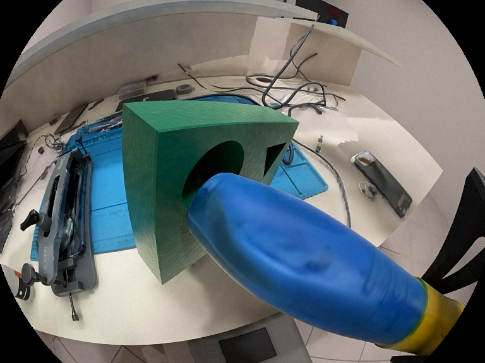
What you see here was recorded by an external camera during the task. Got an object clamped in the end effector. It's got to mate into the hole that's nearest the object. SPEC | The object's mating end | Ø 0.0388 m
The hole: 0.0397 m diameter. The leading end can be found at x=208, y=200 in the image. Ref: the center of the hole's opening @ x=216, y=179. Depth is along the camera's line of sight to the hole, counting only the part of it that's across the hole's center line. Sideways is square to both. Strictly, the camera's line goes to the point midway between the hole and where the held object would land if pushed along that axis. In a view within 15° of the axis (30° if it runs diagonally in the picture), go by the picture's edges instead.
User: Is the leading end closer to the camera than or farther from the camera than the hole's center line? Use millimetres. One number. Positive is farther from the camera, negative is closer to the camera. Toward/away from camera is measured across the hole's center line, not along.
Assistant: -4
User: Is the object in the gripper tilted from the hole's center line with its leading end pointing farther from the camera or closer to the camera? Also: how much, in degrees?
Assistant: Closer, 2 degrees
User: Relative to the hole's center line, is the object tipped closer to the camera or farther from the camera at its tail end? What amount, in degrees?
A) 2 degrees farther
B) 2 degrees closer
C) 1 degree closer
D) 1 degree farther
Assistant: A
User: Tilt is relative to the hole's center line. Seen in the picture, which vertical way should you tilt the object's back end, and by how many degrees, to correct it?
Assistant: Down, 5°
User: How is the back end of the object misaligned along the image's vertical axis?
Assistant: Tilted up
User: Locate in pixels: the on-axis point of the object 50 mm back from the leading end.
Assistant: x=310, y=266
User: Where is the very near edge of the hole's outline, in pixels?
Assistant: x=198, y=160
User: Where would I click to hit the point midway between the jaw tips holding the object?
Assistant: x=407, y=326
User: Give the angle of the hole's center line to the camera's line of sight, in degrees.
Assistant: 61 degrees
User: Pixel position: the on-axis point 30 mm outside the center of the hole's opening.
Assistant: x=268, y=218
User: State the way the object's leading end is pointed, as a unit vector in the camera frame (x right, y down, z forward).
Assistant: [-0.81, -0.49, 0.32]
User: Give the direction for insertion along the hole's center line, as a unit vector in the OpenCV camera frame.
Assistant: [-0.76, -0.54, 0.37]
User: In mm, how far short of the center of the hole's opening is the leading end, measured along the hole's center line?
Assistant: 6 mm
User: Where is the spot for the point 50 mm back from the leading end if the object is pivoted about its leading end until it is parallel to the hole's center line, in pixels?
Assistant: x=304, y=276
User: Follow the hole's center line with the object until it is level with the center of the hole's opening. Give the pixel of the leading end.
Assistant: x=199, y=193
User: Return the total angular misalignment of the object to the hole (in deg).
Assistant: 5 degrees
